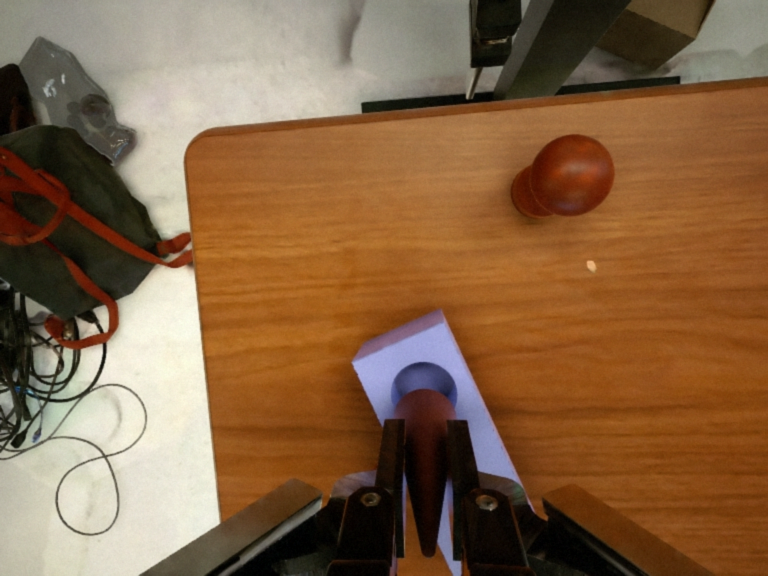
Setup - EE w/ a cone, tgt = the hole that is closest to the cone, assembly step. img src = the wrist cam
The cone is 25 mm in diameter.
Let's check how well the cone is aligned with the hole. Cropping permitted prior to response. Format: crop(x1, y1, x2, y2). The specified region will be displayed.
crop(290, 286, 580, 576)
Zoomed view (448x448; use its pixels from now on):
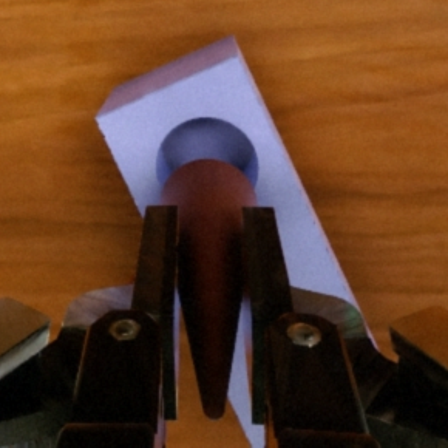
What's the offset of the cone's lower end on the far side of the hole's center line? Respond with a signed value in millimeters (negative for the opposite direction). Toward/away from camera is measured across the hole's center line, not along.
+9.1
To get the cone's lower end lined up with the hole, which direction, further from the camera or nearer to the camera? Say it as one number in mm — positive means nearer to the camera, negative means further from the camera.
+9.1
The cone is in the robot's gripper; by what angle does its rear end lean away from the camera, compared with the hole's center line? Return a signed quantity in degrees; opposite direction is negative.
+1.0
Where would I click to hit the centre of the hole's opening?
(206, 167)
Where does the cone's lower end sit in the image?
(208, 206)
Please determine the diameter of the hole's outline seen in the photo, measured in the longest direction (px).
104 px
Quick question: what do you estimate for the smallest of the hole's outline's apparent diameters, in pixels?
99 px
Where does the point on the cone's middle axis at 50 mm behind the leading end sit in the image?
(210, 315)
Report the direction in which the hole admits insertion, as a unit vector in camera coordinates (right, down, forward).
[0.09, -0.10, 0.99]
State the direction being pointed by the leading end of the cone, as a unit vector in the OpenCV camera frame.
[0.08, -0.11, 0.99]
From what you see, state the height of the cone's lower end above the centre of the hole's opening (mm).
2.8 mm
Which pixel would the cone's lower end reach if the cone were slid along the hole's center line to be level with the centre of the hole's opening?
(208, 202)
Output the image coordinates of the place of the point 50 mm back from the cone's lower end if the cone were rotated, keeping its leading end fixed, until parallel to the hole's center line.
(207, 310)
